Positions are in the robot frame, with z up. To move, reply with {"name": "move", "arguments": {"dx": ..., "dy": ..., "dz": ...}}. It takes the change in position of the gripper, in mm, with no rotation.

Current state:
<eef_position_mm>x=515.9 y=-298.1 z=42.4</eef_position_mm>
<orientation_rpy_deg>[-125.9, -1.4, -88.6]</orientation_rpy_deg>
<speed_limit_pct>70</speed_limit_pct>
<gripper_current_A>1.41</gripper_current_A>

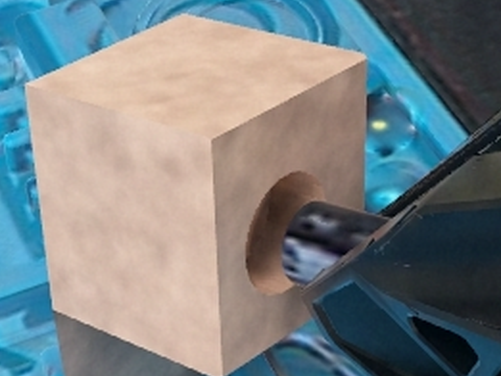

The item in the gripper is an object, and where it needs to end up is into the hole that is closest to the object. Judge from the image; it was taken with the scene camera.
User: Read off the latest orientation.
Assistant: [-125.9, -1.4, -88.6]
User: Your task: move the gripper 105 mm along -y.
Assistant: {"name": "move", "arguments": {"dx": 0.0, "dy": -105.0, "dz": 0.0}}
